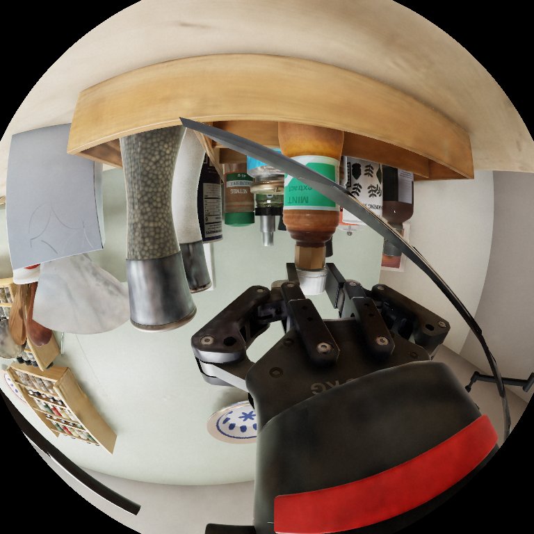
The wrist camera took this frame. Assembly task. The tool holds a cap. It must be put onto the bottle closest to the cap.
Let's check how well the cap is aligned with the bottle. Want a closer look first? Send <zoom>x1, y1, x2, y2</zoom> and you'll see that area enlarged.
<zoom>260, 230, 360, 330</zoom>
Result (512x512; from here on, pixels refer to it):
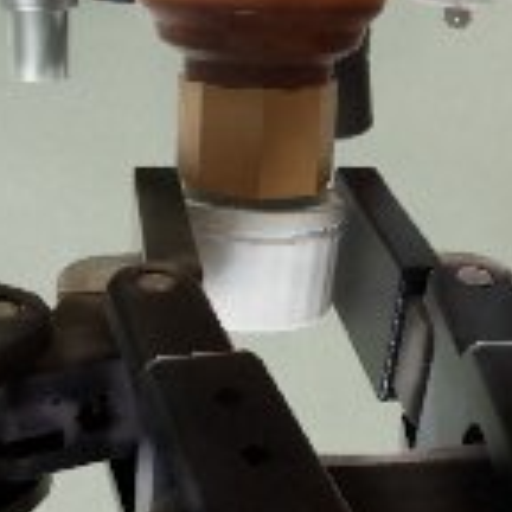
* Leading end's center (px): (253,192)
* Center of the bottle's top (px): (254,178)
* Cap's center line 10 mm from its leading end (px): (250,252)
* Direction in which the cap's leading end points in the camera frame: [0.01, -0.98, -0.20]
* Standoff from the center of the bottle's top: 3 mm
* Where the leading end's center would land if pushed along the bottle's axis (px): (254,173)

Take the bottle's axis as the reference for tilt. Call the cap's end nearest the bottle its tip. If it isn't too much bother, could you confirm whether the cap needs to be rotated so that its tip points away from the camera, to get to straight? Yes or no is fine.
No

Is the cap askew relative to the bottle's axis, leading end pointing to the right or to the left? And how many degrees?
0°

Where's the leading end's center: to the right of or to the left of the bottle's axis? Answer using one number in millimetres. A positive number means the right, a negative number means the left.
0

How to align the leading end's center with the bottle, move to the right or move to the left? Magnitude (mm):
0 mm

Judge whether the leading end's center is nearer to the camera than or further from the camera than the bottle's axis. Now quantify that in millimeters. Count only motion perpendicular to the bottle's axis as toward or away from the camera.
Unclear from this view: somewhere between 4 mm nearer and 6 mm further. I'd look again from closer, or from another side.
